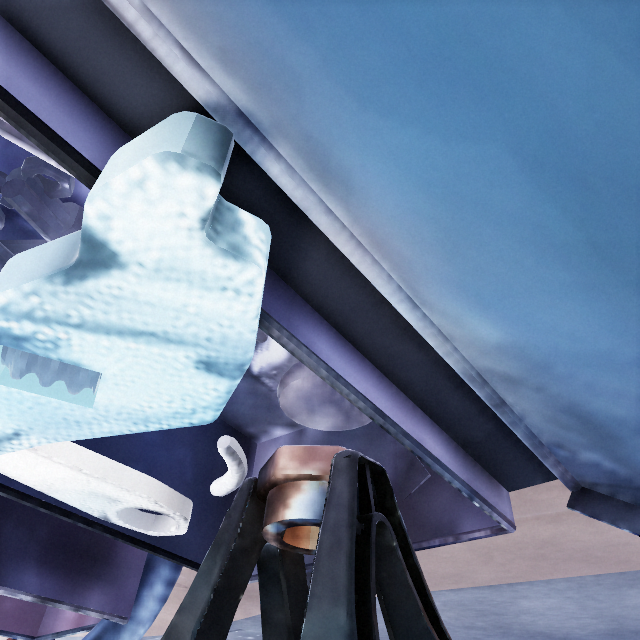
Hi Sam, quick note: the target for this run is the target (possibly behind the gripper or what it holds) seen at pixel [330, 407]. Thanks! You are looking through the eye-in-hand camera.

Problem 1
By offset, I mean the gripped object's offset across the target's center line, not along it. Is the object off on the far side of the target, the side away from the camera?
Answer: No
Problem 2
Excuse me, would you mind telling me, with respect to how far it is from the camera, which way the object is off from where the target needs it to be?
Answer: Too near the camera
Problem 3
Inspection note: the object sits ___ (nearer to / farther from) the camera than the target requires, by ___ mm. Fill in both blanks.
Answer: Nearer to, 13.2 mm
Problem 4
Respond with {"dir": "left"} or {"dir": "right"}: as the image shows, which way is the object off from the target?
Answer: {"dir": "left"}
